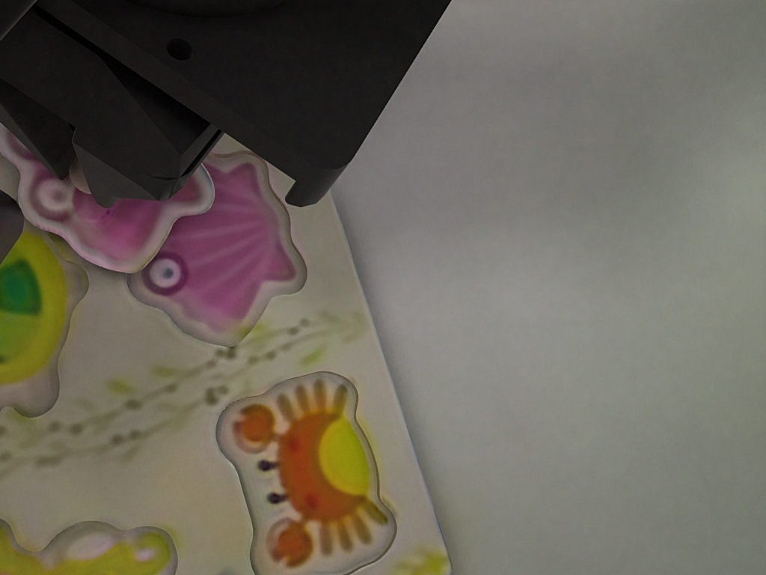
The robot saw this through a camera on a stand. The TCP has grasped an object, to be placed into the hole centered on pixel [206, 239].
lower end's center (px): (105, 156)
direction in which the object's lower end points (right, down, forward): [-0.08, -0.13, 0.99]
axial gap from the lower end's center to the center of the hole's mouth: 19.7 mm
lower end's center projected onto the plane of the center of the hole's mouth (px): (112, 180)

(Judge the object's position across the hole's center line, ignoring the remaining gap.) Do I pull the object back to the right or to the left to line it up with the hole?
right

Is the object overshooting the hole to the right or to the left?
left

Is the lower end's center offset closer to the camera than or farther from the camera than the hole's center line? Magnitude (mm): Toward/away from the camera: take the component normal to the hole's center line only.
farther, 21.6 mm

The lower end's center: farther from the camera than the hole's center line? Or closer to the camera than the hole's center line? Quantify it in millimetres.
farther, 21.6 mm

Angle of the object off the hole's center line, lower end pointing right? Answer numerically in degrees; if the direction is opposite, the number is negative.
10.7

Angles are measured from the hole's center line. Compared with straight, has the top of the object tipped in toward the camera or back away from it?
It has tipped 18.6 degrees in toward the camera.

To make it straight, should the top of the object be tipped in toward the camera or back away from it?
It should be tipped 18.6 degrees back away from the camera.
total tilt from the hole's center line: 21.3 degrees
